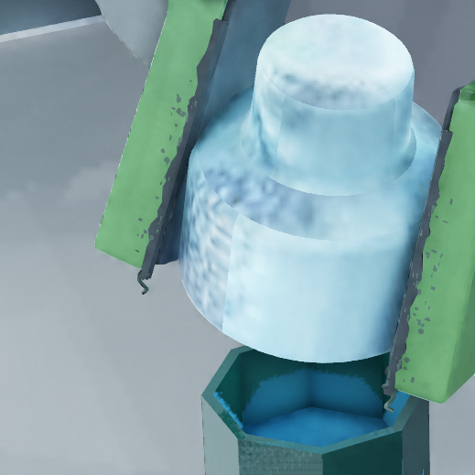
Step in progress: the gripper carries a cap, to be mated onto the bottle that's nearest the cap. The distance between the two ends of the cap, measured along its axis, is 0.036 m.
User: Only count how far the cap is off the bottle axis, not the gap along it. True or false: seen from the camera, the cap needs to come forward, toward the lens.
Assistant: True
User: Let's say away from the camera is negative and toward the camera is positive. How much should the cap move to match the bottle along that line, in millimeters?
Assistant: +1.6 mm
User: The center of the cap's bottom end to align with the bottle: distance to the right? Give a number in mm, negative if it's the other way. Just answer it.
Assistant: -0.4
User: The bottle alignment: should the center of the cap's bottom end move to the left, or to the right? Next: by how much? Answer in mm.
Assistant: 0.4 mm left
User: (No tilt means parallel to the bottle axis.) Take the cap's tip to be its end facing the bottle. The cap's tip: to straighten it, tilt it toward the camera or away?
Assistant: Toward, by 10°.
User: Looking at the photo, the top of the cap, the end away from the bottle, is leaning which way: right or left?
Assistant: right
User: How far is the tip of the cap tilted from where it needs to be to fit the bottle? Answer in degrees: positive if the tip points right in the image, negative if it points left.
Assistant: -6°
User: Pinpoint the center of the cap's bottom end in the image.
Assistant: (313, 275)
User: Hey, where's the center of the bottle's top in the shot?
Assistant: (314, 388)
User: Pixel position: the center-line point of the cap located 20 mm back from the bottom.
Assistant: (326, 156)
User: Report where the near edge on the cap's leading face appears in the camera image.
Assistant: (314, 368)
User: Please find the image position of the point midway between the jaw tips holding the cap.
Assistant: (291, 309)
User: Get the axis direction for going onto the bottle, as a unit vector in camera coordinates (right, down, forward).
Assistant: [0.06, 0.86, 0.50]
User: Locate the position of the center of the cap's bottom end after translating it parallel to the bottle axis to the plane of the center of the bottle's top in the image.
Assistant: (317, 381)
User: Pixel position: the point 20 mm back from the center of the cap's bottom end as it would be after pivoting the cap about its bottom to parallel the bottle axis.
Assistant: (309, 140)
